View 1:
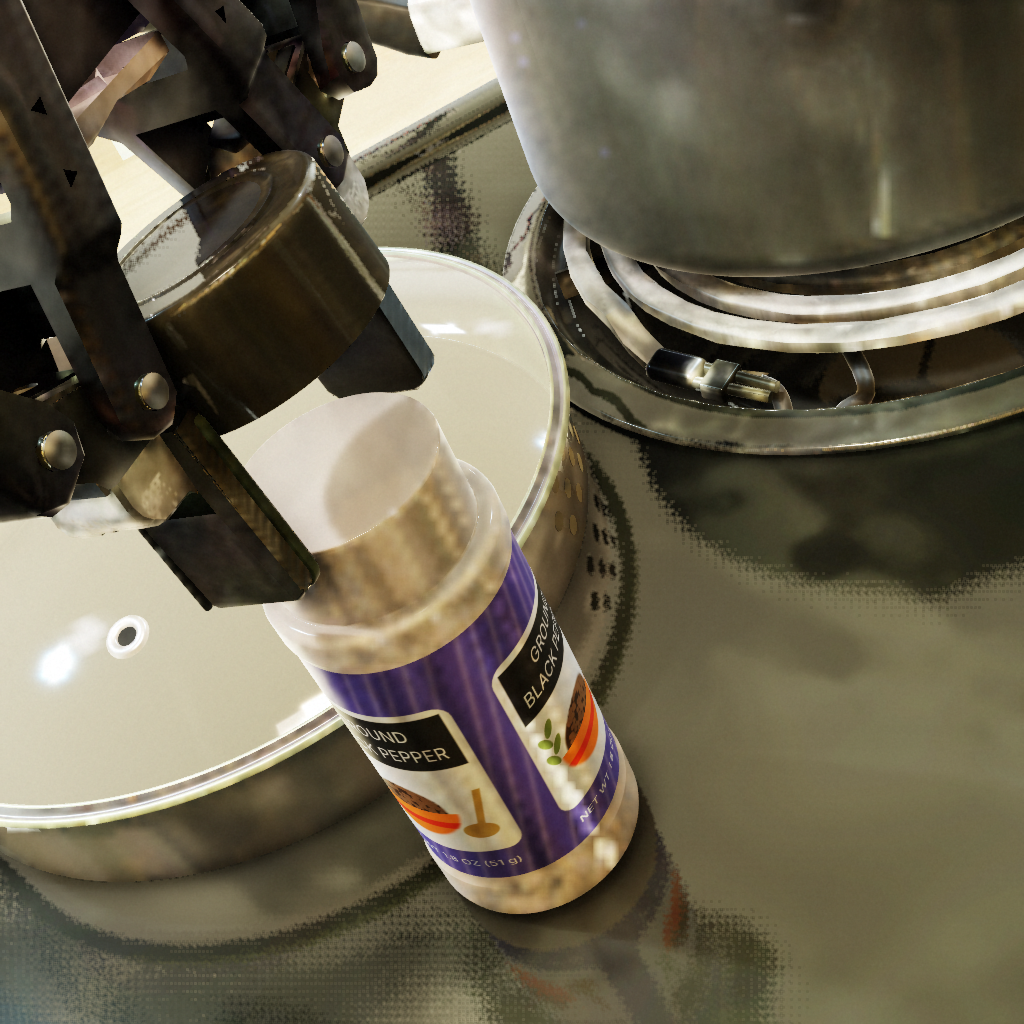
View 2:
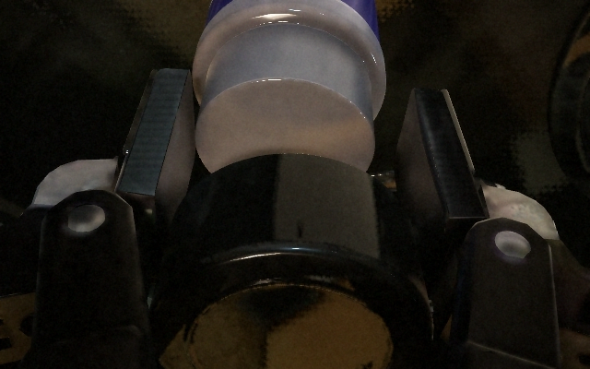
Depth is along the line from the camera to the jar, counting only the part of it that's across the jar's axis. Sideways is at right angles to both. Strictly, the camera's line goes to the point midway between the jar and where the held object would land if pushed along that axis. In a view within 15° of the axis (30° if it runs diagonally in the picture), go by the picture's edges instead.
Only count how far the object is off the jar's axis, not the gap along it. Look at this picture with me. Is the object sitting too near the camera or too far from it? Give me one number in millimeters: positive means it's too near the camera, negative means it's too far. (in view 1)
-2.0 mm
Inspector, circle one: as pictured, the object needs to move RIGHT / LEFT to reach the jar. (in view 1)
Left
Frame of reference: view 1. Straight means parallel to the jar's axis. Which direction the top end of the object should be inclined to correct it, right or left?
It should be inclined to the right.
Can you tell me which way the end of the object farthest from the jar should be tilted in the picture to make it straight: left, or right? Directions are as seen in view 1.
Right
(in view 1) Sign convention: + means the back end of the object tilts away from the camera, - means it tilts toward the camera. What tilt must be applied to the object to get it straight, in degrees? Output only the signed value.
-9
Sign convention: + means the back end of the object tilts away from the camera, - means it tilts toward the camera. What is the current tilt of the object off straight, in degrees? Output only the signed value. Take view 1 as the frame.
+9
